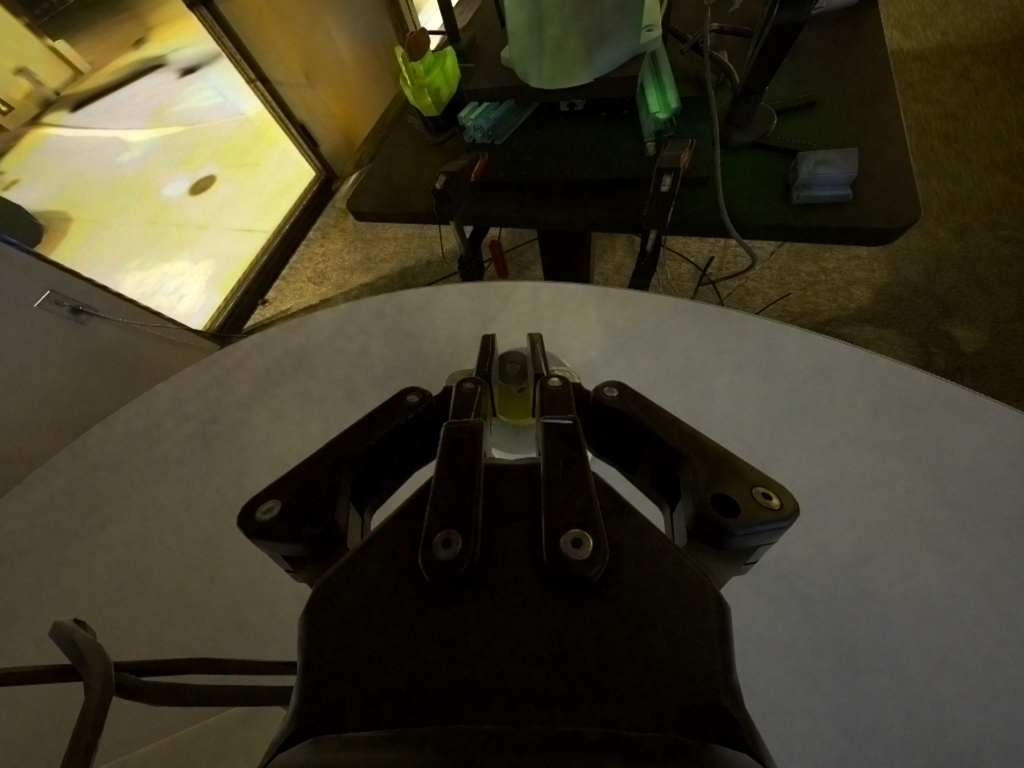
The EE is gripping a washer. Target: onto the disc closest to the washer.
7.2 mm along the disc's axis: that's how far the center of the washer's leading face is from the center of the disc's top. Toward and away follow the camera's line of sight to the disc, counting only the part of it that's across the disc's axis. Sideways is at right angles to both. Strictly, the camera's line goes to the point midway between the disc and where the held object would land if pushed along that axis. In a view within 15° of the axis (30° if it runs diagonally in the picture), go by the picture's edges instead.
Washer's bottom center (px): (512,369)
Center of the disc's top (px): (519,385)
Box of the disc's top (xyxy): [485, 355, 554, 419]
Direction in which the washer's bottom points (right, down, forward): [0.02, 0.34, 0.94]
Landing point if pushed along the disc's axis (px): (515,375)
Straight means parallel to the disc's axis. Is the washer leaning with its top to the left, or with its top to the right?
Top to the right
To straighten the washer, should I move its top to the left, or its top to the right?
Top to the left
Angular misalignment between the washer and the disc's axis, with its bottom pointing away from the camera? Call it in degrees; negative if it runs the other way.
8
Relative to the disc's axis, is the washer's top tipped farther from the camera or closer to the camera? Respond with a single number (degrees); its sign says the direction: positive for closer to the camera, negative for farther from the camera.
8
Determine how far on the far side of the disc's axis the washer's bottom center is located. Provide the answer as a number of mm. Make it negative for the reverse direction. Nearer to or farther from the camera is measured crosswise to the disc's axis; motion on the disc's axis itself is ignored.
7
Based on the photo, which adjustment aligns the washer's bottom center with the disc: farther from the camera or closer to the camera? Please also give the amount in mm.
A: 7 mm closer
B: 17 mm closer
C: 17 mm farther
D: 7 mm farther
A
